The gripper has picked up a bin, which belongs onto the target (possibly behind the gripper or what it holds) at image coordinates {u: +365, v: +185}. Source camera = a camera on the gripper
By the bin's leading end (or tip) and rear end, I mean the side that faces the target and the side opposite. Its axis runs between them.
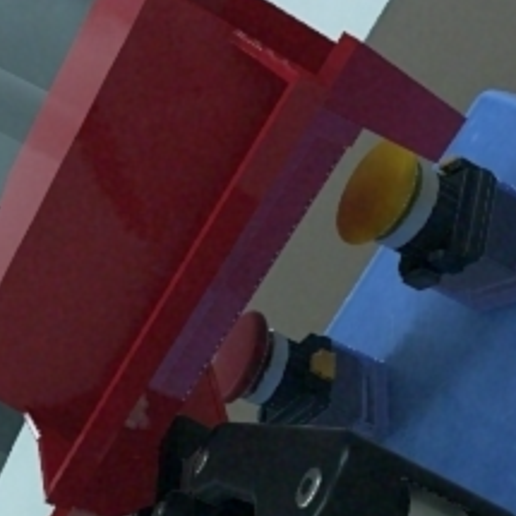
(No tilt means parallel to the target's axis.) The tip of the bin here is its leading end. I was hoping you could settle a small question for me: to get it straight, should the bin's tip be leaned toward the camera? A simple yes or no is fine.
Yes

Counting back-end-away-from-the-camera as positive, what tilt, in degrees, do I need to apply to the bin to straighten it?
3 degrees

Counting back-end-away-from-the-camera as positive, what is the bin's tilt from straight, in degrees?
-3 degrees

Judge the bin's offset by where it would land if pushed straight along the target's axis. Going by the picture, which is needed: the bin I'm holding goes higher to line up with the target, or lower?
higher
